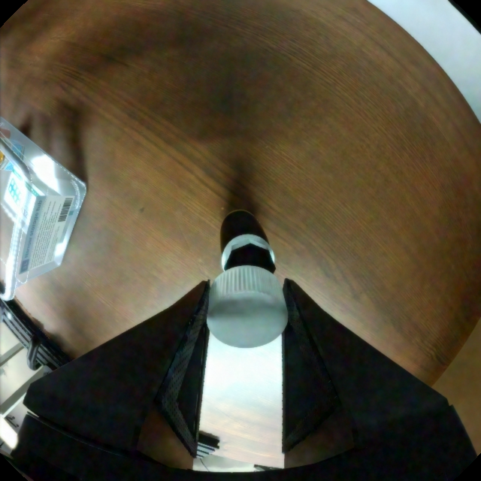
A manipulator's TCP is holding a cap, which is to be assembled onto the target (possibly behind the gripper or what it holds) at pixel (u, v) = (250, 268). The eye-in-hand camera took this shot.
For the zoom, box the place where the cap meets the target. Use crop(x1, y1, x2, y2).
crop(170, 210, 300, 340)
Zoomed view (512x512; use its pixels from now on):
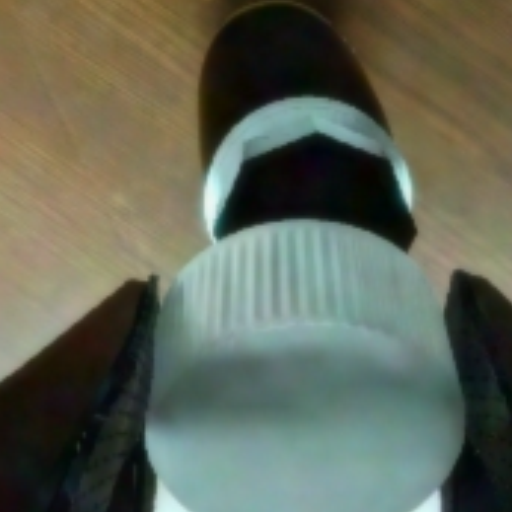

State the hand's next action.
Tilt the cap's back end 2.7 deg to the right and 14.2 deg nearer to the camera, pivoting on its leading end. Move the cap 4.0 mm to the right and 6.6 mm nearer to the camera. Then guide it straight on.

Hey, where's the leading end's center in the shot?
(300, 343)

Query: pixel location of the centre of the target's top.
(316, 232)

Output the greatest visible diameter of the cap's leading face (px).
287 px

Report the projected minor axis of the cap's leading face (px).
225 px

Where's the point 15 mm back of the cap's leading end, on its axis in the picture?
(306, 441)

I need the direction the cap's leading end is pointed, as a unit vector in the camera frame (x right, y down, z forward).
[-0.02, -0.40, 0.92]

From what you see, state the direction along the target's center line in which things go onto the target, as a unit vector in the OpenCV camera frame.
[-0.02, -0.16, 0.99]

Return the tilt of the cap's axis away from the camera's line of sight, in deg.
38.2 deg

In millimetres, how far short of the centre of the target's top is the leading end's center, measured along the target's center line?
17.2 mm

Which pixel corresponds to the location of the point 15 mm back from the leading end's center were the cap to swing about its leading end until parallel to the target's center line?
(308, 408)

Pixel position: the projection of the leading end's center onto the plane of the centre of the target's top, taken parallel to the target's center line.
(293, 288)
